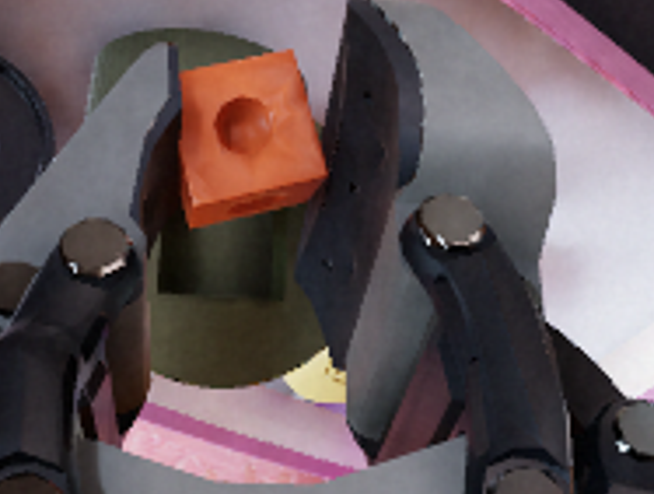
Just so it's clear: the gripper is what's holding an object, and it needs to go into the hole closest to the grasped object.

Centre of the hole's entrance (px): [224, 233]
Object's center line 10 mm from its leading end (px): [239, 142]
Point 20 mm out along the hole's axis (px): [246, 220]
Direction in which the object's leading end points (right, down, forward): [-0.10, 0.35, 0.93]
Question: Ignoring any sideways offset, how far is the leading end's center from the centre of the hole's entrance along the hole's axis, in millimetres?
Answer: Unclear when looking along the axis: about 10 to 28 mm. A look from the side would settle it.
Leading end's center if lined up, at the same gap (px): [246, 219]
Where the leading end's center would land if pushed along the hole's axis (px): [213, 178]
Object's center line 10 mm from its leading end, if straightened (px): [246, 145]
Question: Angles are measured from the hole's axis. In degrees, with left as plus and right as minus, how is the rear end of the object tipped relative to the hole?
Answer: +6°
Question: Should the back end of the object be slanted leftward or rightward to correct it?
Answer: It should be slanted rightward.
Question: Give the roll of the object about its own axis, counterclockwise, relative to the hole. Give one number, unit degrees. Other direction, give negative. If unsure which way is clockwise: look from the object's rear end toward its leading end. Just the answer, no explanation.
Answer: 17
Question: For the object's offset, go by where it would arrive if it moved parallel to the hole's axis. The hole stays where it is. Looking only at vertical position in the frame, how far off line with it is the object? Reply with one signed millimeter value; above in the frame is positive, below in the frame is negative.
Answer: +10 mm
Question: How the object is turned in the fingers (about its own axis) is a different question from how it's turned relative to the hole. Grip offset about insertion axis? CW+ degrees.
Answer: -15°
